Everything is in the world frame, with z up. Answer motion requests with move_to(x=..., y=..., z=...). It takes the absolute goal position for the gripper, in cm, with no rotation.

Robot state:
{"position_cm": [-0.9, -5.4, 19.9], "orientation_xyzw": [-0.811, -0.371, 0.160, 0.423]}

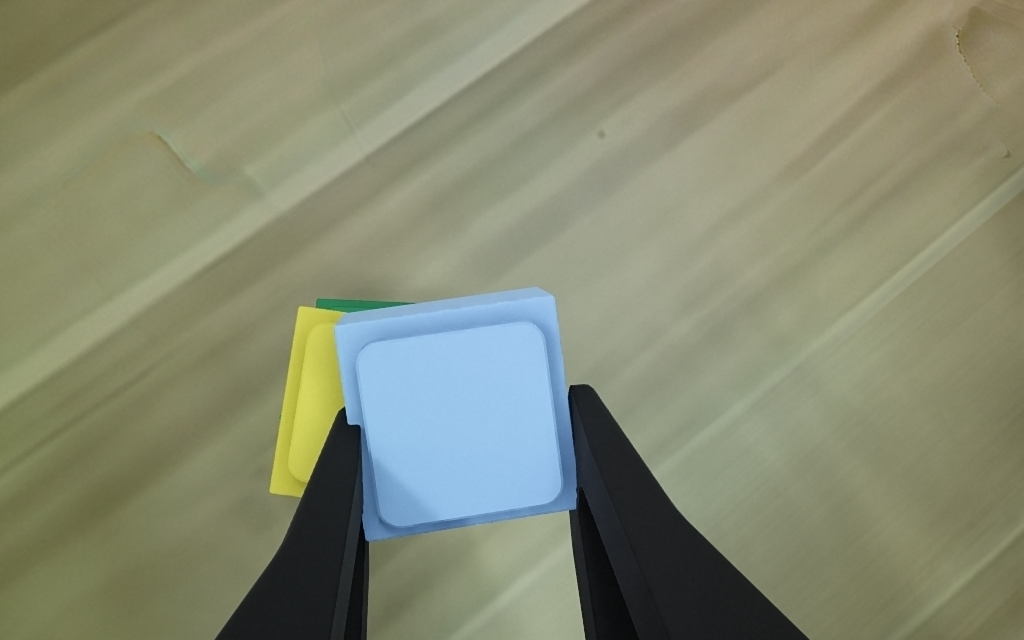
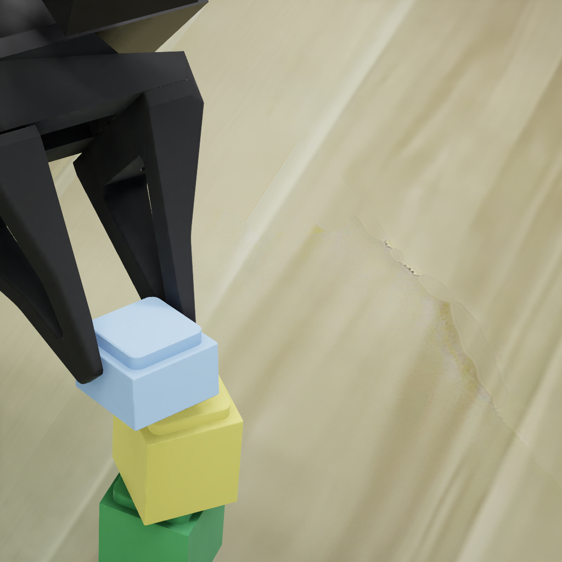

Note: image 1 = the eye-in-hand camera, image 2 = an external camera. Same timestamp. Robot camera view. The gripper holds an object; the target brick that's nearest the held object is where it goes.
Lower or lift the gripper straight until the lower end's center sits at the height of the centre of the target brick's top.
move_to(x=-0.9, y=-5.4, z=19.4)
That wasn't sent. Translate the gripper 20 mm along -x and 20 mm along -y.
move_to(x=-2.9, y=-7.4, z=19.9)
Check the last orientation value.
[-0.811, -0.371, 0.160, 0.423]
